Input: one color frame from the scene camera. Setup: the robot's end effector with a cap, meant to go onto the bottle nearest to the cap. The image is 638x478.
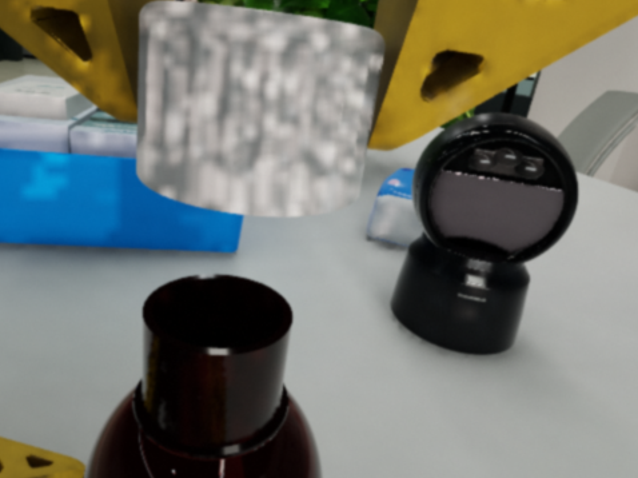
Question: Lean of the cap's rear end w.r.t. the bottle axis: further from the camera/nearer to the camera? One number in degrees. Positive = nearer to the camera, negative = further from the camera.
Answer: +1
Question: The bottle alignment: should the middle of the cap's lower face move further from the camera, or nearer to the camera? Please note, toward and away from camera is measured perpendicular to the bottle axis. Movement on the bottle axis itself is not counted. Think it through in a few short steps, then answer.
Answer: Lower end at (250, 177), bottle at (219, 308)
Gap along the axis ≈ 26.0 mm
Pushed straight on, it lands at (235, 337)
Its miss has a component of 27.2 px nearer to the camera
Scale that way ≈ 3.38 px/mm
Offset = 27.2 / 3.38 = 8.0 mm
Answer: further
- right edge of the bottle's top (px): (293, 313)
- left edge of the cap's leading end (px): (139, 166)
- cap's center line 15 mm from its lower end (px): (261, 61)
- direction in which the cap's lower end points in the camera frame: [-0.12, 0.92, 0.38]
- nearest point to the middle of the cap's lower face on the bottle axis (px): (230, 161)
